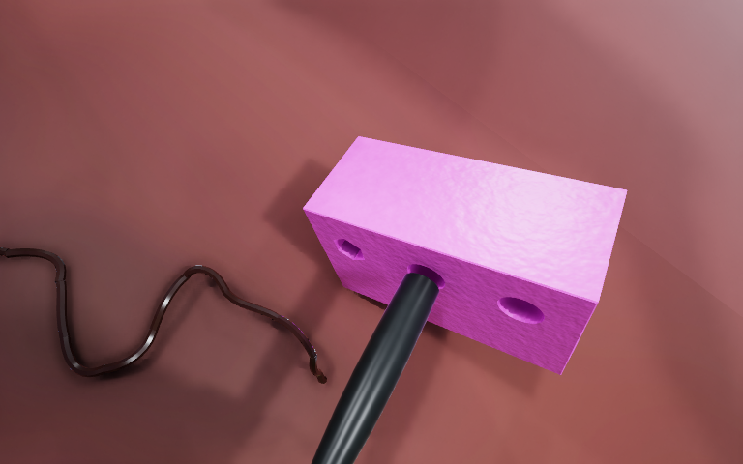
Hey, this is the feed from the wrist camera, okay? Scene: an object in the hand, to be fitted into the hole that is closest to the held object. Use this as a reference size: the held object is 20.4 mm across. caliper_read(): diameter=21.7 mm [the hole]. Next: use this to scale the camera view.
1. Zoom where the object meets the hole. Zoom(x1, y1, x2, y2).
zoom(280, 234, 510, 464)
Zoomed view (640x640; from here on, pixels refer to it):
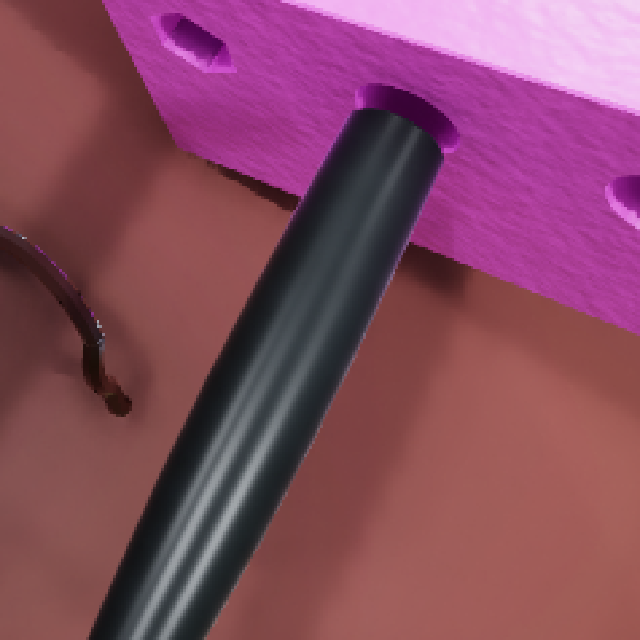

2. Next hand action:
Move the object 2 mm away from the camera. Then slide it straight in.

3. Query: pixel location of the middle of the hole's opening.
(406, 119)

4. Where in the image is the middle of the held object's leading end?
(396, 136)

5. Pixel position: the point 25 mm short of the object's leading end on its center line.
(338, 253)

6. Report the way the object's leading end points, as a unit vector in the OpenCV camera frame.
[0.47, -0.76, 0.45]

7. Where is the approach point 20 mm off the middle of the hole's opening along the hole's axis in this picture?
(360, 208)

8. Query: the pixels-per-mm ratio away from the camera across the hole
2.3

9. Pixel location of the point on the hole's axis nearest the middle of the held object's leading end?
(395, 140)

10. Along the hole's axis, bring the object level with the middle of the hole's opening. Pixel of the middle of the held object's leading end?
(407, 115)
